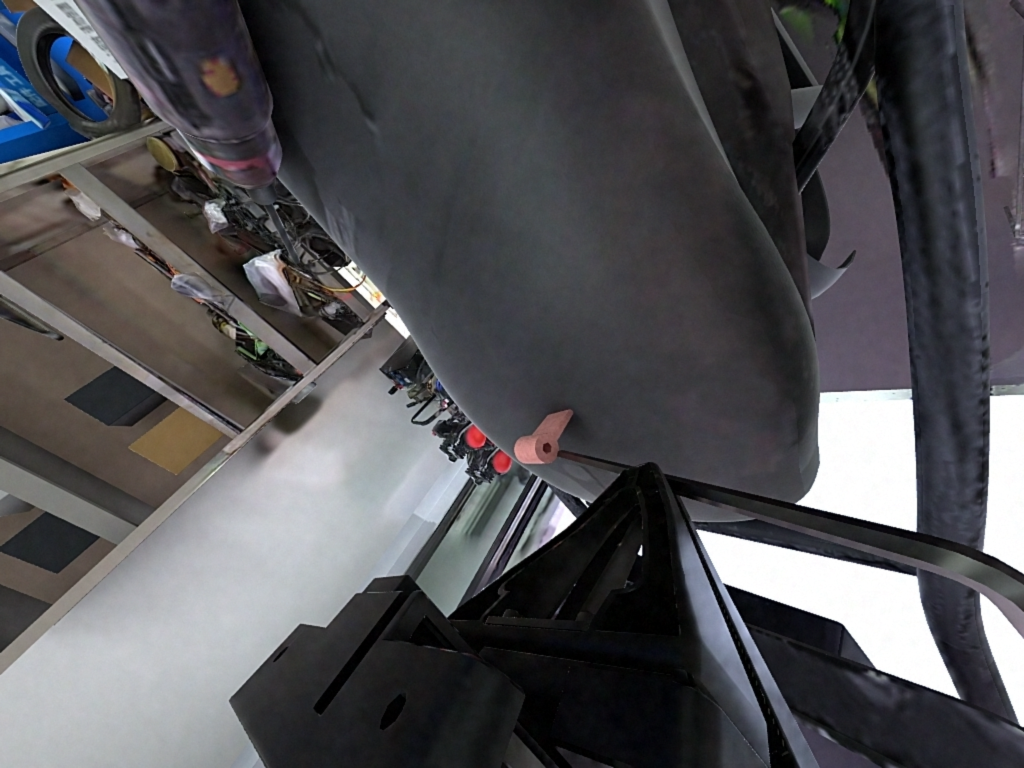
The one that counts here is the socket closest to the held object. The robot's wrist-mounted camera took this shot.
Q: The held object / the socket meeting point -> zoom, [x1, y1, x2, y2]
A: [520, 400, 620, 500]
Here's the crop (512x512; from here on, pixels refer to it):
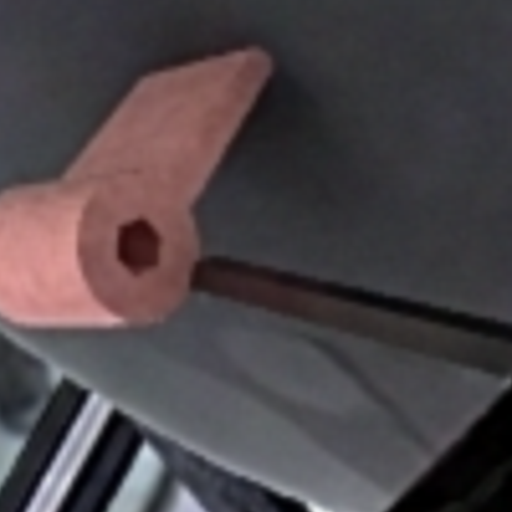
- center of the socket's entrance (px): (139, 246)
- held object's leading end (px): (210, 279)
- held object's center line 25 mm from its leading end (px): (315, 308)
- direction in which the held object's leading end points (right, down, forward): [-0.27, 0.09, 0.96]
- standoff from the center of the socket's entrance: 1.7 mm
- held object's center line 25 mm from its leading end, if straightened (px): (363, 272)
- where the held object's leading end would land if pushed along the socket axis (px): (200, 280)
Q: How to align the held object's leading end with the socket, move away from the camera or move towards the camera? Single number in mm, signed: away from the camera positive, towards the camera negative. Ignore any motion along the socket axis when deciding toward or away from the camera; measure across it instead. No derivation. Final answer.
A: -8.1
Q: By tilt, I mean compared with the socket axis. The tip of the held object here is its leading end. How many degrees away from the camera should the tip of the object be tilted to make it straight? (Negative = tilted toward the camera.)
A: -14°
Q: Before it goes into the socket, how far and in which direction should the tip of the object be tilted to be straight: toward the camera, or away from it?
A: 14° toward the camera
